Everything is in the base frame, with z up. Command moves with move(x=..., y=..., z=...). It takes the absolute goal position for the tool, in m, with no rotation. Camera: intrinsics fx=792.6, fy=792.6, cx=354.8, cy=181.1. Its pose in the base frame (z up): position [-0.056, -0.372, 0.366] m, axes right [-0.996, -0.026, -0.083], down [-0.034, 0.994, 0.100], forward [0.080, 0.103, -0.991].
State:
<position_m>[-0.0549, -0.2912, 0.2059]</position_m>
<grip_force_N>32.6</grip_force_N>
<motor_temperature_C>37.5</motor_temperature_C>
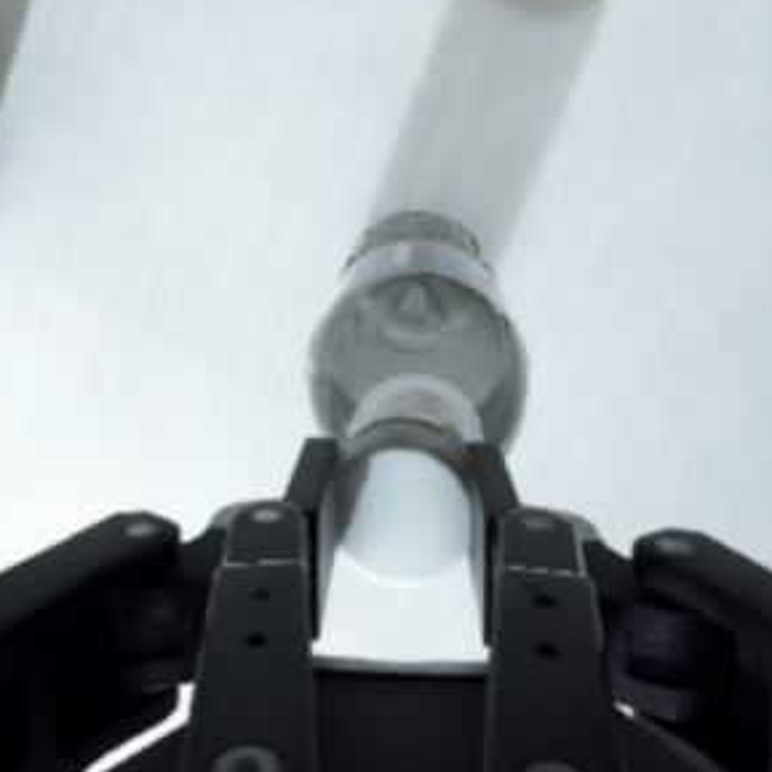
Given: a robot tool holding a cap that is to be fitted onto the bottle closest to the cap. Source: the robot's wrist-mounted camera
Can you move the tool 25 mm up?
move(x=-0.0549, y=-0.2912, z=0.2309)

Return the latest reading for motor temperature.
37.5 C
